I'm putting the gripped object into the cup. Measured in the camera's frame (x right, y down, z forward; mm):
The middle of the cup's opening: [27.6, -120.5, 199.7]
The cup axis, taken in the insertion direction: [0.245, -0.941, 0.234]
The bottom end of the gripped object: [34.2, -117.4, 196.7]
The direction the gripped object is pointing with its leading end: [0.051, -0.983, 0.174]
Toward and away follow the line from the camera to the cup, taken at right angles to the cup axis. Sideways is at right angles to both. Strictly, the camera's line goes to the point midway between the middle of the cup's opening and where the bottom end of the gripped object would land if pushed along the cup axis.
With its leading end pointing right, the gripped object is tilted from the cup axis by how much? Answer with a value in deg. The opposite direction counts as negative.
-11

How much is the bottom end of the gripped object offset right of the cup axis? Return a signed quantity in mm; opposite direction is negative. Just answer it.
7.2

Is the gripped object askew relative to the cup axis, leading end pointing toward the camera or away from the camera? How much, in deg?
toward, 3 deg

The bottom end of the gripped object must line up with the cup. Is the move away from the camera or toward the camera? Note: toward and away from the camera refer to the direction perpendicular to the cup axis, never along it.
away
